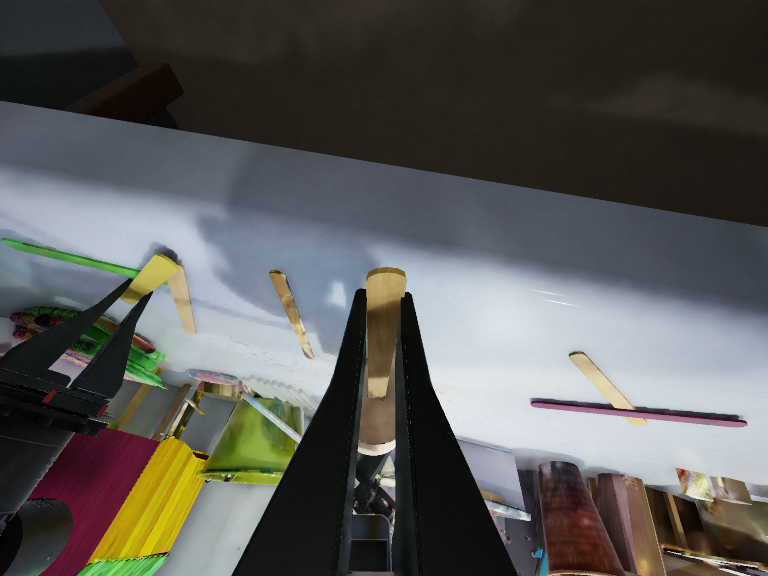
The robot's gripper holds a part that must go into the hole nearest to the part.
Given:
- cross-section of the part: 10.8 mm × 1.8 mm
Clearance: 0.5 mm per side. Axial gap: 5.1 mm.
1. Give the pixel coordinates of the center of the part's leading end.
x=376, y=395
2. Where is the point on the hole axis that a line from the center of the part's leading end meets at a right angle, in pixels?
x=376, y=394
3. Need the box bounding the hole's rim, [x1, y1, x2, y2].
[367, 392, 385, 401]
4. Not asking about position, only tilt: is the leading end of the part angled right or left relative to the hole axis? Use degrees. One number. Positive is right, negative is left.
+0.6
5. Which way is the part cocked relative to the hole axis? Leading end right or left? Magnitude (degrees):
0.6 deg right
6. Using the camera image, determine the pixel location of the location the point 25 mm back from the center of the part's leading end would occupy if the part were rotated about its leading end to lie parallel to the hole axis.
x=378, y=383
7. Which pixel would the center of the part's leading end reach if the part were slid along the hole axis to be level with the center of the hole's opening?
x=376, y=397
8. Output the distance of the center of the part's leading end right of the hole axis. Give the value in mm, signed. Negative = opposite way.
+0.4
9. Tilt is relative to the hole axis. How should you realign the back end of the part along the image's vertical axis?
Tilt it up
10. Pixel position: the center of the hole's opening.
x=376, y=396
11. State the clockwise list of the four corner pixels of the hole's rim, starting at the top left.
x=368, y=392, x=385, y=397, x=384, y=401, x=367, y=396
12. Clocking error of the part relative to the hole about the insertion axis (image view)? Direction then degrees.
CCW 15.3 deg
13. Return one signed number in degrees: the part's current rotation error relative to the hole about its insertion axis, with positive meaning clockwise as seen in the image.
-15.3
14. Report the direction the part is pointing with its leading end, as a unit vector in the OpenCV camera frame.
[-0.04, 0.53, 0.84]
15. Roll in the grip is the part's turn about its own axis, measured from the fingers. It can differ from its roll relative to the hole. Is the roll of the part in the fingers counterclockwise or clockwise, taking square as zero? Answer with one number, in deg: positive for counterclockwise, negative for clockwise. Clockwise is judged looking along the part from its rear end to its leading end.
+2.5
